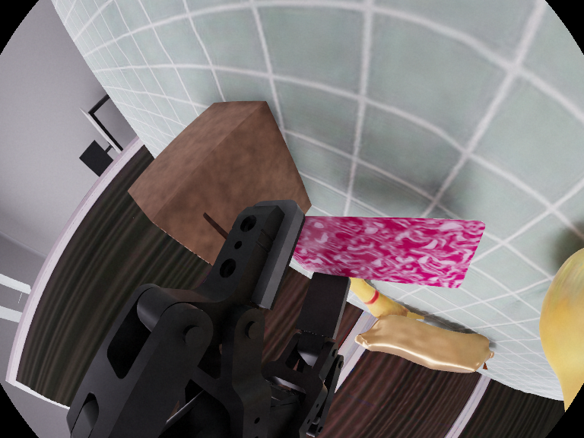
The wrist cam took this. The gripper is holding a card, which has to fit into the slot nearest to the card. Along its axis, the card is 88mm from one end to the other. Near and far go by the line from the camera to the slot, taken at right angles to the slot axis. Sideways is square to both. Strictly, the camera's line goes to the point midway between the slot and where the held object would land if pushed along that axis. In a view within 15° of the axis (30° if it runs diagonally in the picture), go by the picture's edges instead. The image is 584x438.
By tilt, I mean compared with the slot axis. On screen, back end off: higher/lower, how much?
Higher, 18°
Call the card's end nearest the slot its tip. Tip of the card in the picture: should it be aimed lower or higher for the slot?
higher
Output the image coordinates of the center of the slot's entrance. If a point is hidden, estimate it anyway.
(233, 241)
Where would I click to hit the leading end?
(282, 247)
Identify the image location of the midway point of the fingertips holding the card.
(310, 252)
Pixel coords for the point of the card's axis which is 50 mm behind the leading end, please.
(382, 258)
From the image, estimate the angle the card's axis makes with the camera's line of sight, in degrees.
56 deg
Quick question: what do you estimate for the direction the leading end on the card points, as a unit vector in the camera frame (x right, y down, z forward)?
[-0.84, -0.03, 0.54]
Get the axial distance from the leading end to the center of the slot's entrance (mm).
35 mm
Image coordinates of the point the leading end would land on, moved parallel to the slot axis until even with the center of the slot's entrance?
(239, 222)
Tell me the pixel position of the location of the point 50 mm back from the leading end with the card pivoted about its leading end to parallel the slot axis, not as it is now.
(371, 295)
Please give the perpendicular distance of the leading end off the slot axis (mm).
12 mm
